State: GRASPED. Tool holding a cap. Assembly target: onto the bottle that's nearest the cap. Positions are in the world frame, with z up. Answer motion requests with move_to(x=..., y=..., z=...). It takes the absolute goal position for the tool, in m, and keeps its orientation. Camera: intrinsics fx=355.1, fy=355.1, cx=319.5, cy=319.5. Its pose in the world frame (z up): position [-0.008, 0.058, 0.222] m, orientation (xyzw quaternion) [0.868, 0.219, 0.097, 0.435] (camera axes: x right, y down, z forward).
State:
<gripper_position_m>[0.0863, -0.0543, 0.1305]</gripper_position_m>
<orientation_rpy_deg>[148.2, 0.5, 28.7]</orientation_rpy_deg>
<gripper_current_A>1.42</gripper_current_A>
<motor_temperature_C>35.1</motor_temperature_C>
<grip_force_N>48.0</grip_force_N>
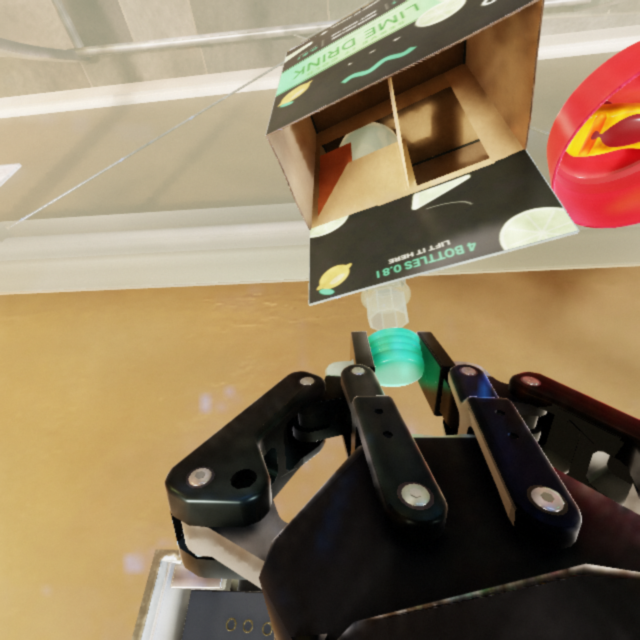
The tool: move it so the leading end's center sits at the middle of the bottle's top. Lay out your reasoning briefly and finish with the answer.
Now at [0.0863, -0.0543, 0.1305]
Move by [0.0009, -0.0013, -0.0142]
x: 0.0863 + 0.0009 = 0.0872
y: -0.0543 - 0.0013 = -0.0556
z: 0.1305 - 0.0142 = 0.1163
=> move_to(x=0.0872, y=-0.0556, z=0.1163)
